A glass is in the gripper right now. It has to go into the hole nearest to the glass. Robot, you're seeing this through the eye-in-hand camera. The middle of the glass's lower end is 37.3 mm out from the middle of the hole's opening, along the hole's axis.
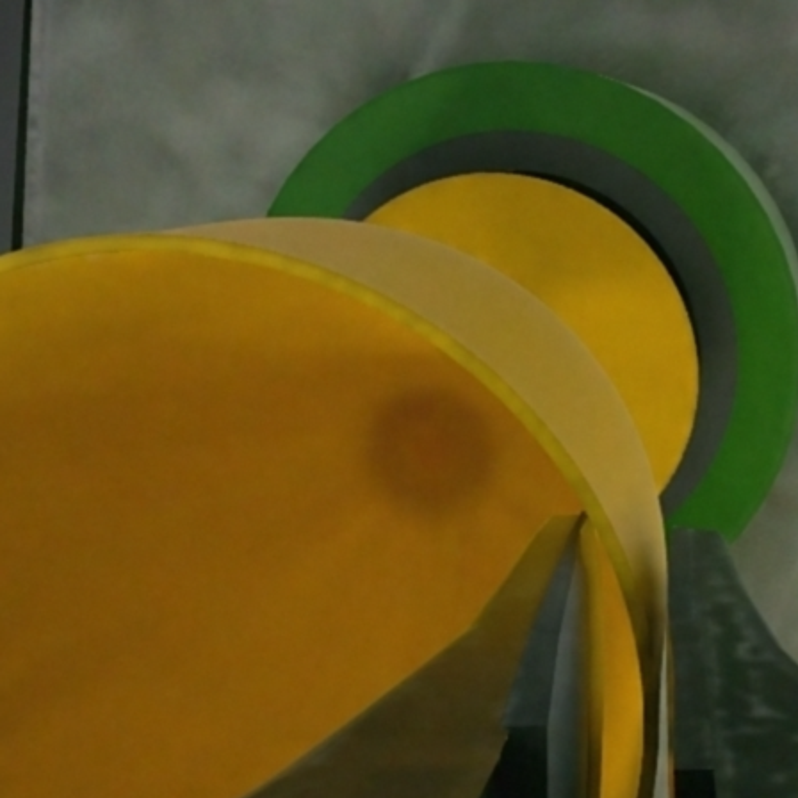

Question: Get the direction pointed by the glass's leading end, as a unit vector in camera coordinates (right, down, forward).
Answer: [0.05, -0.25, 0.97]
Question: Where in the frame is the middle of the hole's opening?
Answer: (516, 358)
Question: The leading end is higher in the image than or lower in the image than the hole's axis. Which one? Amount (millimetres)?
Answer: 1.4 mm higher
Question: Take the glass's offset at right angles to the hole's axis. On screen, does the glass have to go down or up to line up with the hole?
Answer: Down
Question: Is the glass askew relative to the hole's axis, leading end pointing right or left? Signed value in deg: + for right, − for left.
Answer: -2.4
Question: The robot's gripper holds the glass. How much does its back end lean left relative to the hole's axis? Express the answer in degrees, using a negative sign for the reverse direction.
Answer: -2.4
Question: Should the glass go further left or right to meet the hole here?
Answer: left
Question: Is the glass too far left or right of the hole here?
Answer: right
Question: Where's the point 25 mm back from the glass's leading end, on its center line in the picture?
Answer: (475, 401)
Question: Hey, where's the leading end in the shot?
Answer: (499, 376)
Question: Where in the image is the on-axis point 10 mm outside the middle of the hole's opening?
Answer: (506, 364)
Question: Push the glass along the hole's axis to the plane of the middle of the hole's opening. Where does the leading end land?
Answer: (535, 351)
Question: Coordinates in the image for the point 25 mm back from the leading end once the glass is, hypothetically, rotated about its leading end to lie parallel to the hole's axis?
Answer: (469, 396)
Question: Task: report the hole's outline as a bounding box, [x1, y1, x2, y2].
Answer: [337, 170, 699, 536]
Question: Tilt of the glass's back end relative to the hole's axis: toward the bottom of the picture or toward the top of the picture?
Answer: down
